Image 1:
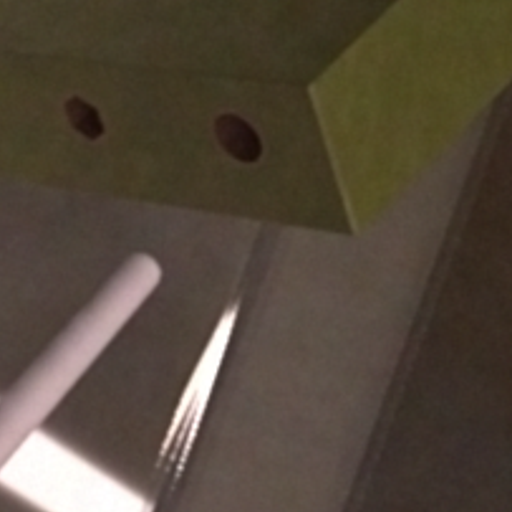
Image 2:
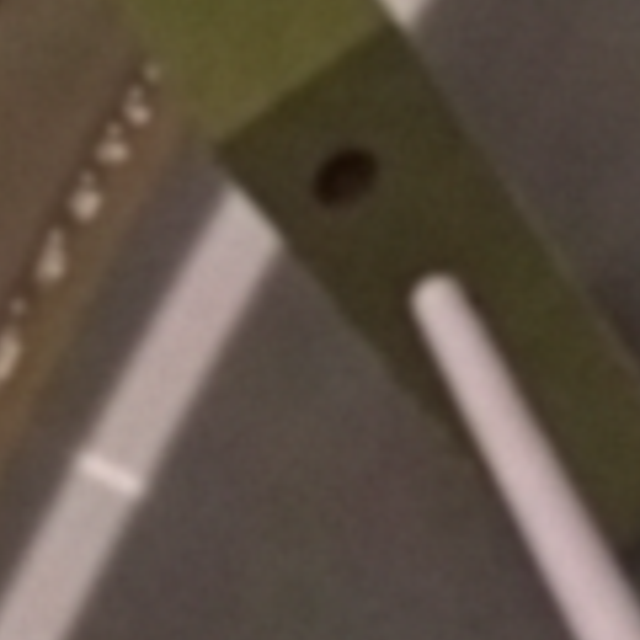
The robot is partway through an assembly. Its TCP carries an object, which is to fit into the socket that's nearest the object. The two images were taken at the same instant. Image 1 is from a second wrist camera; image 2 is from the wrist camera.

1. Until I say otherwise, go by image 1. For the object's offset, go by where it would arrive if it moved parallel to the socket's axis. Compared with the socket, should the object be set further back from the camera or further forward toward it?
Further back
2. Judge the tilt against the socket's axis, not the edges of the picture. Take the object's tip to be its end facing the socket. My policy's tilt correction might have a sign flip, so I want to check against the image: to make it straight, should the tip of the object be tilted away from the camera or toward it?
The tip should be tilted toward the camera.
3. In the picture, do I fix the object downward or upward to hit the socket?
Fix it upward in the picture.
